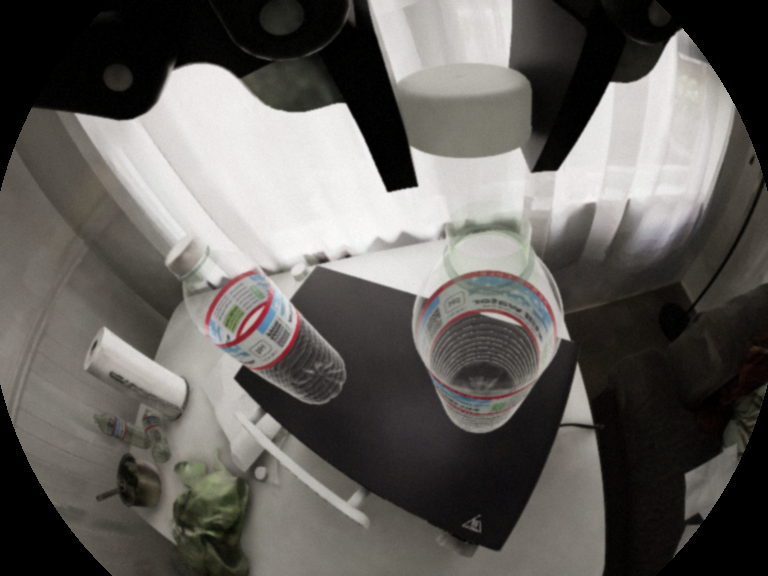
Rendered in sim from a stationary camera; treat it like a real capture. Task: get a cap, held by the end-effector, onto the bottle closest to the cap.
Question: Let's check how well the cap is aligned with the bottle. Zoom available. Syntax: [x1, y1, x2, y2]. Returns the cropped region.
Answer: [300, 50, 610, 360]
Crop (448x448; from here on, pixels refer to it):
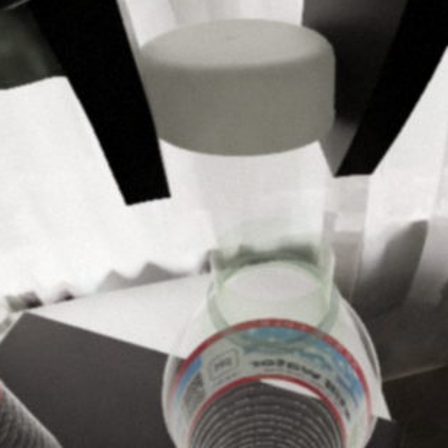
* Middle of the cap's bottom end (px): (240, 108)
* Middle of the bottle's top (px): (272, 294)
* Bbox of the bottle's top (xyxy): [207, 250, 339, 349]
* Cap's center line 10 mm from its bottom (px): (232, 46)
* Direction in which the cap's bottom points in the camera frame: [0.26, 0.51, 0.82]
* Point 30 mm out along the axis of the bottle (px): (266, 163)
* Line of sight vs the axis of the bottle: 44°
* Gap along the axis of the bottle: 39.6 mm
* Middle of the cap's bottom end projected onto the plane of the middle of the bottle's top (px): (258, 292)
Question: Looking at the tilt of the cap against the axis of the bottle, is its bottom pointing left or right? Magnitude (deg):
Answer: 3° left
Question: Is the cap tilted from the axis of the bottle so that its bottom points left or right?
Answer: Left
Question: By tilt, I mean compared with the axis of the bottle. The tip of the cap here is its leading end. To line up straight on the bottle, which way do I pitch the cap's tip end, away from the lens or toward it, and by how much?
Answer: Toward the lens, 6°
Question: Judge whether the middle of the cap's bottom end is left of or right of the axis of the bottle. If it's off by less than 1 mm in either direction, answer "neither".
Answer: Left
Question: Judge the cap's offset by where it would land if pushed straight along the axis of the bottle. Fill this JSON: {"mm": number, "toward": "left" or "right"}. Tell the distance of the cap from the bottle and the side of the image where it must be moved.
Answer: {"mm": 3.0, "toward": "right"}
